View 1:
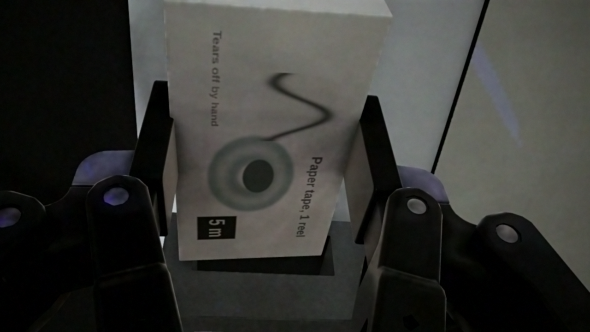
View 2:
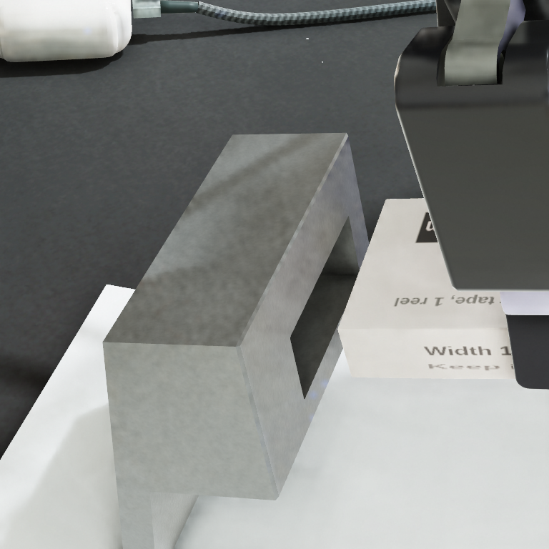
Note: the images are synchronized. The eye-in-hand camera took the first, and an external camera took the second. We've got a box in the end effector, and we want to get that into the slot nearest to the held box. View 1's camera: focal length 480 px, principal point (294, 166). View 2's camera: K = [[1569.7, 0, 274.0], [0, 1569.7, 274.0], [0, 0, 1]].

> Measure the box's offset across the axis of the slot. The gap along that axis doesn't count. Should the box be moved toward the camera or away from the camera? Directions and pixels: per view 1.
away from the camera
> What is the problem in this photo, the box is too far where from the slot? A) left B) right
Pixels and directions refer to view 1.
A
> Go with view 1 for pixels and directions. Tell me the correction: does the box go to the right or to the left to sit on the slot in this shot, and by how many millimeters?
To the right, 5.6 millimeters
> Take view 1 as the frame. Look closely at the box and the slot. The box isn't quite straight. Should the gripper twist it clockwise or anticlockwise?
clockwise
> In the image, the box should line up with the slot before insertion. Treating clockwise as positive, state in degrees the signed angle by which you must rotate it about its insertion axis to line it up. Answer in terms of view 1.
+6°
